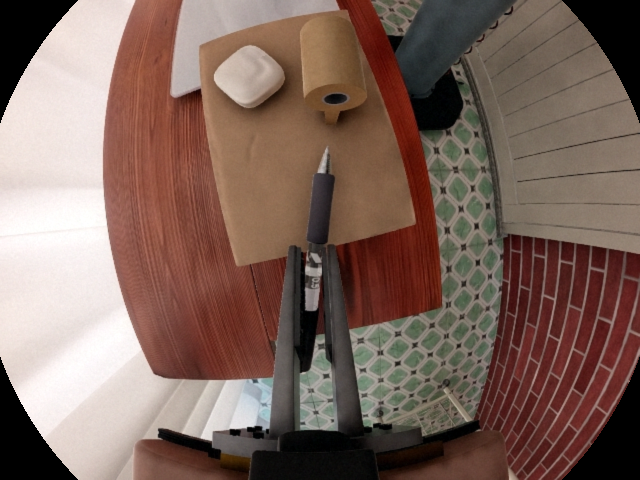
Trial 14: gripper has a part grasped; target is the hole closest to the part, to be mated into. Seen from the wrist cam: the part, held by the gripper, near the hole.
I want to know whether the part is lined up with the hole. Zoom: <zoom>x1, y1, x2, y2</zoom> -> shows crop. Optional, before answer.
<zoom>250, 80, 410, 240</zoom>
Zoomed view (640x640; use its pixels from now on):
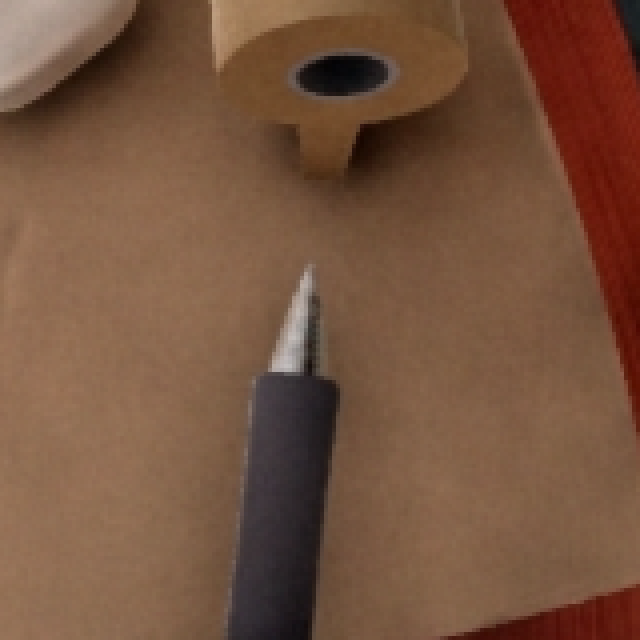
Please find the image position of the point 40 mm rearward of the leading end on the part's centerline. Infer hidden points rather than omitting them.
(277, 553)
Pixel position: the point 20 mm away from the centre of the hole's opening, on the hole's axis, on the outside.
(355, 199)
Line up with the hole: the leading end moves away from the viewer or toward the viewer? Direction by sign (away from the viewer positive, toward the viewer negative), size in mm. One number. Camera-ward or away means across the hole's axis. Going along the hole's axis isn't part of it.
1.5
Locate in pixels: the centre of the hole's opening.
(343, 76)
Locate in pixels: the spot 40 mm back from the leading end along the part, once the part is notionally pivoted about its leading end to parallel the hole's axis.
(333, 556)
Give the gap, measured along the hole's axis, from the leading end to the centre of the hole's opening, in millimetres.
29.2 mm
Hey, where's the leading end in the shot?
(311, 262)
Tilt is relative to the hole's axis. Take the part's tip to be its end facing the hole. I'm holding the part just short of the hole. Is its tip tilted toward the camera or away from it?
Toward the camera.
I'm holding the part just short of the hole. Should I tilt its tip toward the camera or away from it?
Away from the camera.
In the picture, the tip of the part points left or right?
right
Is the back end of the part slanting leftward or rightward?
It slants leftward.
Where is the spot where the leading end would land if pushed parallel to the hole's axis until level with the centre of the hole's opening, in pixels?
(294, 75)
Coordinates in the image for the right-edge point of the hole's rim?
(389, 73)
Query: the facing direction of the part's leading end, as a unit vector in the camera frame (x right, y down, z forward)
[0.11, -0.98, -0.18]
